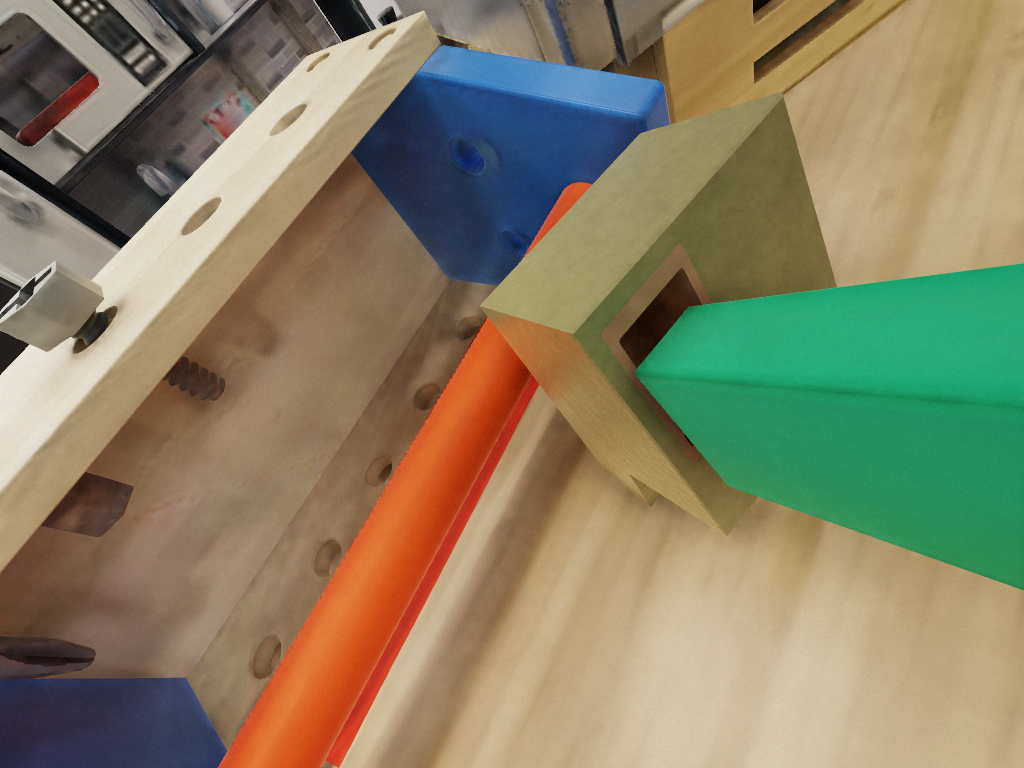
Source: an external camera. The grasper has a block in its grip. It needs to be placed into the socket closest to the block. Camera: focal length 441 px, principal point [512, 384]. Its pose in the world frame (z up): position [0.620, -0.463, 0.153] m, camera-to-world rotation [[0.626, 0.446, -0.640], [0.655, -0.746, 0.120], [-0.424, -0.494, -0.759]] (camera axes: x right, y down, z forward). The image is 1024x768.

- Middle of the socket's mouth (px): [687, 365]
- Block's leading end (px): [708, 399]
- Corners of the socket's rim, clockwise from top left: [682, 266], [743, 384], [692, 447], [617, 340]
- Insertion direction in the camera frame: [-0.46, -0.27, 0.84]
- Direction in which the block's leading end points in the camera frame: [-0.35, -0.07, 0.93]
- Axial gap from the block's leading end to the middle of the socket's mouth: 4 mm
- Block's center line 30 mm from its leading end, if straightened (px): [940, 483]
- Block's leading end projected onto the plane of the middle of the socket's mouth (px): [688, 392]
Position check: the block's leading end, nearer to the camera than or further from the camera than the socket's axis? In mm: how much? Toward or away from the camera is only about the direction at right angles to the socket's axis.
Further, 3 mm
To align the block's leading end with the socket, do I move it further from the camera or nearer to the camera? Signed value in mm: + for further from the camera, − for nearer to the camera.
-3
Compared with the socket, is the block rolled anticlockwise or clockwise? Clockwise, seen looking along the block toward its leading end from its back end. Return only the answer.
Clockwise
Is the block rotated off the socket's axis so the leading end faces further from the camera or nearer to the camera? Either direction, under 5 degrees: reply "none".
Further
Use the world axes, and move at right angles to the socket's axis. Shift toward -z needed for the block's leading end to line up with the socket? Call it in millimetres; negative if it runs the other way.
-4
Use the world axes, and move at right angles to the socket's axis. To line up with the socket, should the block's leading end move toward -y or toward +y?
+y
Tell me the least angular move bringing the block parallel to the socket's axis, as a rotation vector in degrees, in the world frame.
[1, 13, -4]
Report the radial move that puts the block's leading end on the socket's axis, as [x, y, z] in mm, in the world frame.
[-1.4, 2.7, 4.2]
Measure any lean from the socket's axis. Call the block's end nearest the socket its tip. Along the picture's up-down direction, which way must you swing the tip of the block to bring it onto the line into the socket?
Upward
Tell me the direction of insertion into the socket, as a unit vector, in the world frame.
[-0.95, 0.00, -0.31]
